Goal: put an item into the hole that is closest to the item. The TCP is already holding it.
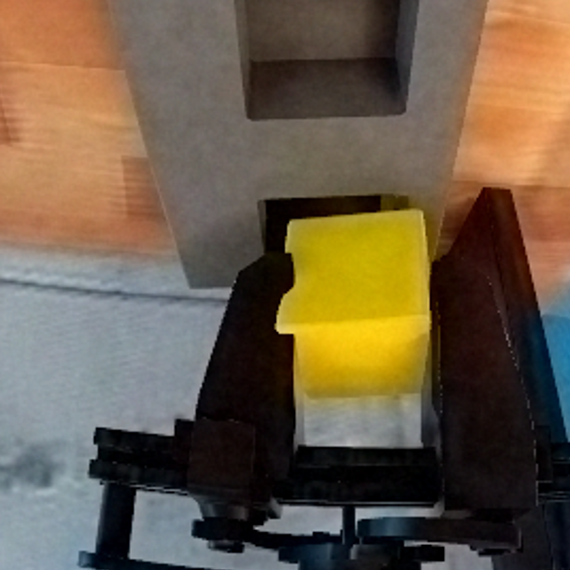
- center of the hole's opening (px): (326, 237)
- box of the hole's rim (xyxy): [256, 193, 396, 274]
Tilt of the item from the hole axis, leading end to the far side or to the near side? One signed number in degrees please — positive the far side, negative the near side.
7.4
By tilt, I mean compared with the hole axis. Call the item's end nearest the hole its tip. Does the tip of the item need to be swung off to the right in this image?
No.
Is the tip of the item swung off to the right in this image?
Yes.
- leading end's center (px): (363, 256)
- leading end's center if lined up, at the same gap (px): (328, 257)
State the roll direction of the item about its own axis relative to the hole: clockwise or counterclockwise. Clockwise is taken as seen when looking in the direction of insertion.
counterclockwise
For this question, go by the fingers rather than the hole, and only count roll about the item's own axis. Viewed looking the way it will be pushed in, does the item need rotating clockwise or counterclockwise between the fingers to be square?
clockwise
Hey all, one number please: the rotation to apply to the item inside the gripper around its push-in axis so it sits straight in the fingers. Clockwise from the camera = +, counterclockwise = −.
8.8°
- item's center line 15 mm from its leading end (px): (362, 310)
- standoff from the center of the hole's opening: 5.5 mm
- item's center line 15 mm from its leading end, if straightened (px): (370, 315)
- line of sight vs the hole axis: 55.0 degrees
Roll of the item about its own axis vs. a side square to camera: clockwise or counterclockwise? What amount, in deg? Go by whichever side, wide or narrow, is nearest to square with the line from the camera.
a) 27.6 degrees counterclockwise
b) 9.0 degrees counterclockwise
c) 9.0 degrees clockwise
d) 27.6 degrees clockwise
b
